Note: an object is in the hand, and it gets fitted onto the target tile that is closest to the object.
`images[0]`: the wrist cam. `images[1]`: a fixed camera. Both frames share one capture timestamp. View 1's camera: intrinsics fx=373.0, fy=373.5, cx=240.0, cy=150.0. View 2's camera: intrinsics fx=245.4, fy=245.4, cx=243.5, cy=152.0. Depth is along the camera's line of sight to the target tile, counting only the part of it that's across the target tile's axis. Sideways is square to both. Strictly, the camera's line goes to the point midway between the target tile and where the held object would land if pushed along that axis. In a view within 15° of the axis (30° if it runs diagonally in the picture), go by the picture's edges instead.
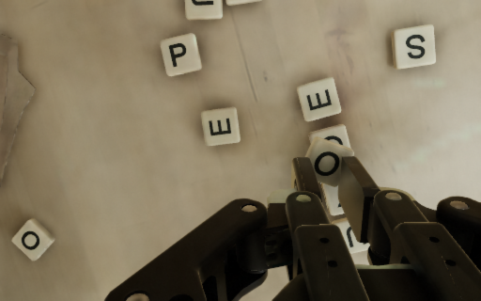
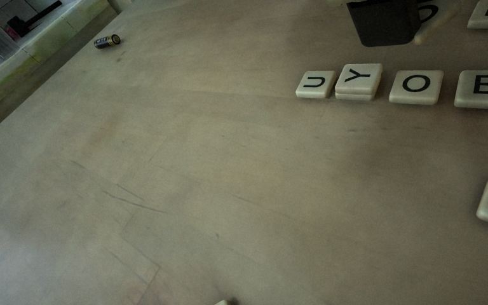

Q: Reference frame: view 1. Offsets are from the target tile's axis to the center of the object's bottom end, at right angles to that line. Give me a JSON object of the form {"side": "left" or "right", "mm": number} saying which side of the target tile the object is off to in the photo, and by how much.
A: {"side": "left", "mm": 5.7}
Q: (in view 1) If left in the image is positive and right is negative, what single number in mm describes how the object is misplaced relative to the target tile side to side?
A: +5.7 mm
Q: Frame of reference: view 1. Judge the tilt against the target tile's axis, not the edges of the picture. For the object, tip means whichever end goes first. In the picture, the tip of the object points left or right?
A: left
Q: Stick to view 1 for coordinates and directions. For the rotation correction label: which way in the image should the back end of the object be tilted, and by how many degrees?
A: Left, 7°
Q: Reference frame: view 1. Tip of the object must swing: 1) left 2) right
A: 2
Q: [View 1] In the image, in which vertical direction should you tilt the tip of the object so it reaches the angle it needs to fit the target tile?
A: Down
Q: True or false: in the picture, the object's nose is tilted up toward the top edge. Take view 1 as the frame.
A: True
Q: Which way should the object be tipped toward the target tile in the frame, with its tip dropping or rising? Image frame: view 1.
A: dropping
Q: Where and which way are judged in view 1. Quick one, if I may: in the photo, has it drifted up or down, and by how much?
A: Down, 3.3 mm
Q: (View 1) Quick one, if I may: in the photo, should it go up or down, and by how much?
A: Up, 3.3 mm
